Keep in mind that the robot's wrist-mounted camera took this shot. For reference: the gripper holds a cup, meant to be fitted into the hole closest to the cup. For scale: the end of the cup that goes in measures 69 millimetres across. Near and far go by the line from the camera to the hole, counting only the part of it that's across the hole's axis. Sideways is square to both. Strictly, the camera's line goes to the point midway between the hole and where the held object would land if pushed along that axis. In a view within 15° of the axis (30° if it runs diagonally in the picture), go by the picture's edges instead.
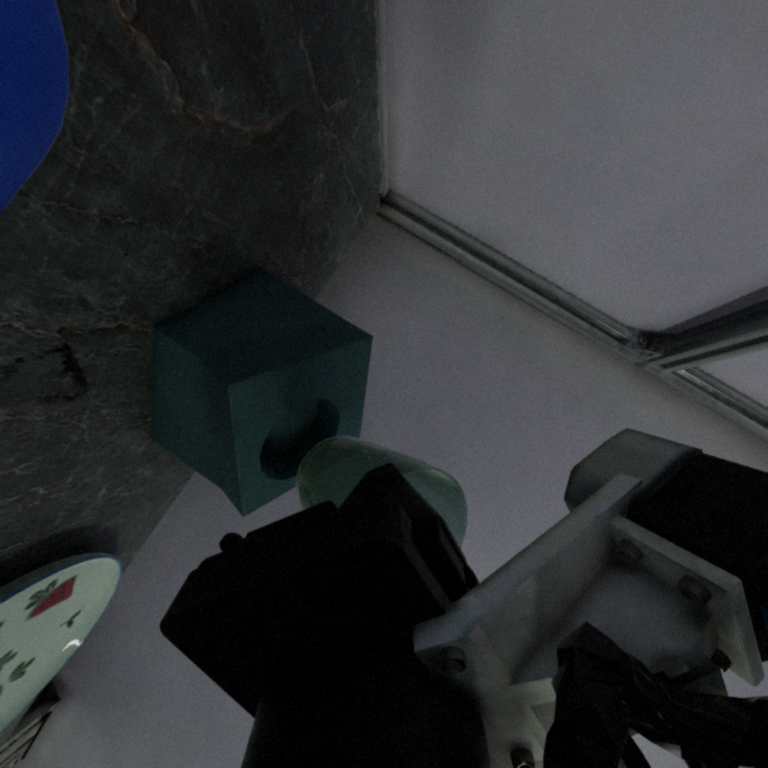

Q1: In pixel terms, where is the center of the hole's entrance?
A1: (302, 440)
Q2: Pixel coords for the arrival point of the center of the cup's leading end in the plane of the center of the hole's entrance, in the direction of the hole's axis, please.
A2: (308, 449)
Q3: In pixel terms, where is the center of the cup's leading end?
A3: (334, 474)
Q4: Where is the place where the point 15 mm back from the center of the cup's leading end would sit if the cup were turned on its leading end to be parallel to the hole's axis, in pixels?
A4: (348, 487)
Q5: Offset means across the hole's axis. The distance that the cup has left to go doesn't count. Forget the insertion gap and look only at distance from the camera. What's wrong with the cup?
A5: Too far from the camera.
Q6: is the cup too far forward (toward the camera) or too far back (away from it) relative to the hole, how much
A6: too far back, 13.5 mm
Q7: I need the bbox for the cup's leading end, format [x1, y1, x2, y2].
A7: [295, 435, 370, 513]
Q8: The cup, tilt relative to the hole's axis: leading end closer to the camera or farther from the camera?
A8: Farther
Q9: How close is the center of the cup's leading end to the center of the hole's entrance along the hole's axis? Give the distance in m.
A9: 0.0321 m
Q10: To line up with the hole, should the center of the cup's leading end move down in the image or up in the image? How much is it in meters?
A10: 0.0021 m up
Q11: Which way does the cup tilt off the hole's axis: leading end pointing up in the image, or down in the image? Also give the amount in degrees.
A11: 1° down
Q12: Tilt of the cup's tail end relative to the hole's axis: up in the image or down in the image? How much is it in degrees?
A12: 1° up
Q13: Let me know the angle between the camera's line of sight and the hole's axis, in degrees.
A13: 54
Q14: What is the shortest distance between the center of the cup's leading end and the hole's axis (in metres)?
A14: 0.0137
